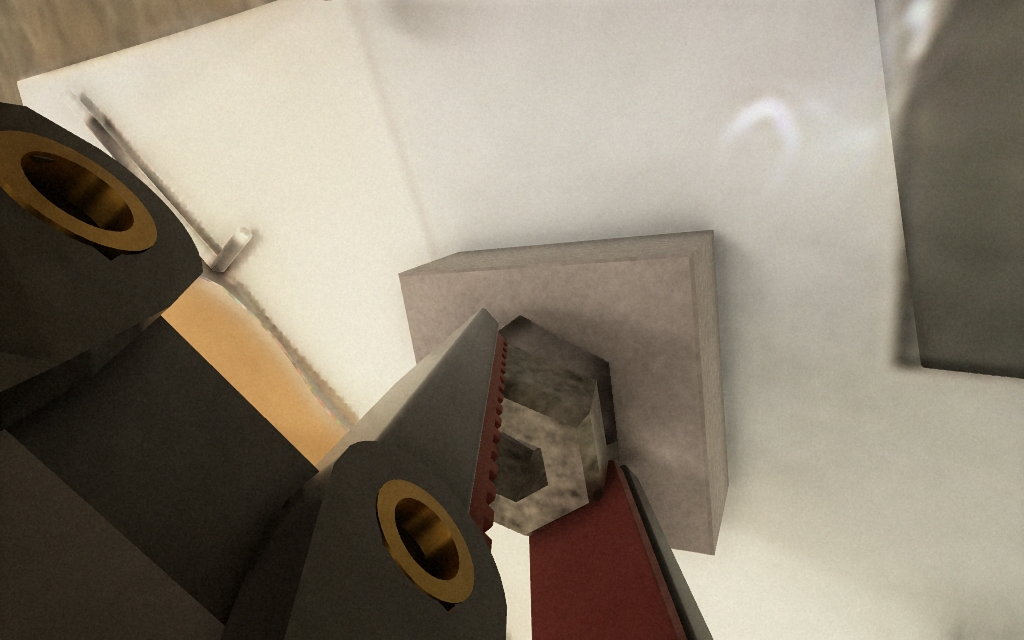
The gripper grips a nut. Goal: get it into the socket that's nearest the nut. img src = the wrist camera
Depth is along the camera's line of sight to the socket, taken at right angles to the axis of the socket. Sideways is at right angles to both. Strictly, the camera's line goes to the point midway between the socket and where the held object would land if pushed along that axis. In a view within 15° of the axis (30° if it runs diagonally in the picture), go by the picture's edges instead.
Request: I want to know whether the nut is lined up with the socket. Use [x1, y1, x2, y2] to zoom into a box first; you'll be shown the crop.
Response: [370, 190, 720, 540]
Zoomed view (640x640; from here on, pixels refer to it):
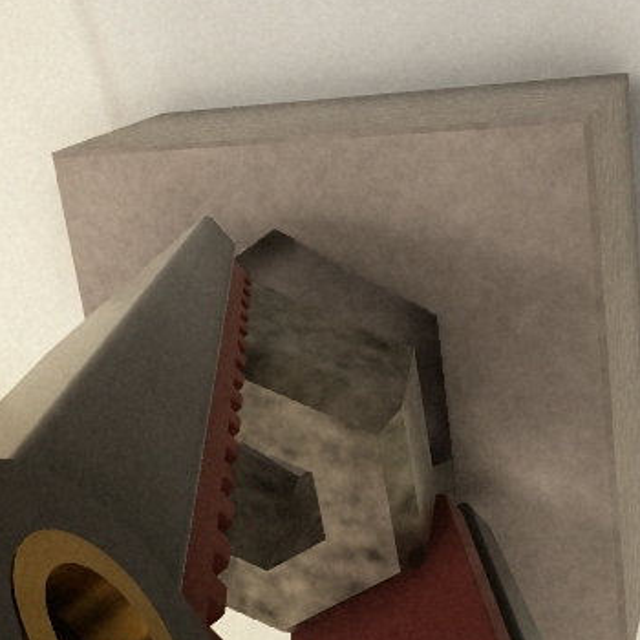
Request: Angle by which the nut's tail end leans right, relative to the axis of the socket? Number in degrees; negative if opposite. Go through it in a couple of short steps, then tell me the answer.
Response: Leading end at [286, 418]
10 mm back along its center line: [265, 473]
If it were straight, that would be at [245, 461]
The difference has a component of 22.6 px right
At about 10.17 px/mm, that's 22.6 / 10.17 = 2.2 mm
Its tail end leans asin(2.2 / 10) = 13° that way, so its leading end points left
Answer: 13
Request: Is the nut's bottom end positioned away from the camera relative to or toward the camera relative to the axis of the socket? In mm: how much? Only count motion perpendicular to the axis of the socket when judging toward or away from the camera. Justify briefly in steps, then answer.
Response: Leading end at [286, 418], socket at [299, 393]
Gap along the axis ≈ 7.9 mm
Pushed straight in, it lands at [315, 387]
Its miss has a component of 15.6 px toward the camera
Scale that way ≈ 7.17 px/mm
Offset = 15.6 / 7.17 = 2.2 mm
Answer: Toward, 2.2 mm
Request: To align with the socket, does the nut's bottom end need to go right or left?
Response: Left
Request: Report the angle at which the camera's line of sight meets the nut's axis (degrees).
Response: 35°
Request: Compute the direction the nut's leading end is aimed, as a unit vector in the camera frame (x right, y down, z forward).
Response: [0.23, -0.39, 0.89]
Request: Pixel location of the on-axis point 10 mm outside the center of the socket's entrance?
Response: [261, 432]
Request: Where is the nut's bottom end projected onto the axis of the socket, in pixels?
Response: [269, 423]
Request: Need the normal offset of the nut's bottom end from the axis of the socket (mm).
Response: 2.3 mm
